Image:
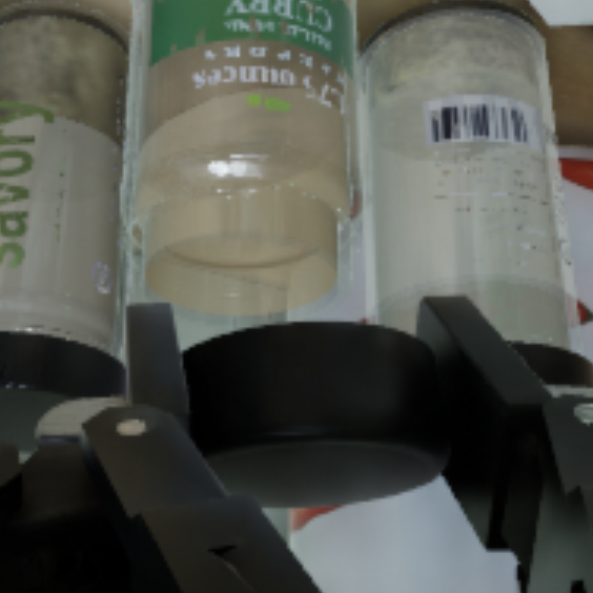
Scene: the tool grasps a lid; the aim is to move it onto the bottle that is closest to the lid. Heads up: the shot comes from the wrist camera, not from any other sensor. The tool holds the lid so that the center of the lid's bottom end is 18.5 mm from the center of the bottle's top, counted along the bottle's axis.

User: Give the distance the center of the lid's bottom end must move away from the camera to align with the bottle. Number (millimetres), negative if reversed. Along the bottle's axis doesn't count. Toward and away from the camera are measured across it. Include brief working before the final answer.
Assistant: Leading end at (296, 371), bottle at (239, 287)
Gap along the axis ≈ 18.5 mm
Pushed straight on, it lands at (295, 263)
Its miss has a component of 23.7 px towards the camera
Scale that way ≈ 2.68 px/mm
Offset = 23.7 / 2.68 = 8.8 mm
Answer: 8.8
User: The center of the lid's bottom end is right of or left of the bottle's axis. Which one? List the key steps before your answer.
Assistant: Leading end at (296, 371), bottle at (239, 287)
Gap along the axis ≈ 18.5 mm
Pushed straight on, it lands at (295, 263)
Its miss has a component of 55.4 px right
Scale that way ≈ 6.19 px/mm
Offset = 55.4 / 6.19 = 8.9 mm
Answer: right
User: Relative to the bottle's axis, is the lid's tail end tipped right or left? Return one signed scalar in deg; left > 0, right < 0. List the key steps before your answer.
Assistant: Leading end at (296, 371)
10 mm back along its center line: (301, 434)
If it were straight, that would be at (297, 434)
The difference has a component of 4.6 px right
At about 6.83 px/mm, that's 4.6 / 6.83 = 0.7 mm
Its tail end leans asin(0.7 / 10) = 4° that way, so its leading end points left
Answer: -4
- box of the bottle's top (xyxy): [129, 235, 353, 330]
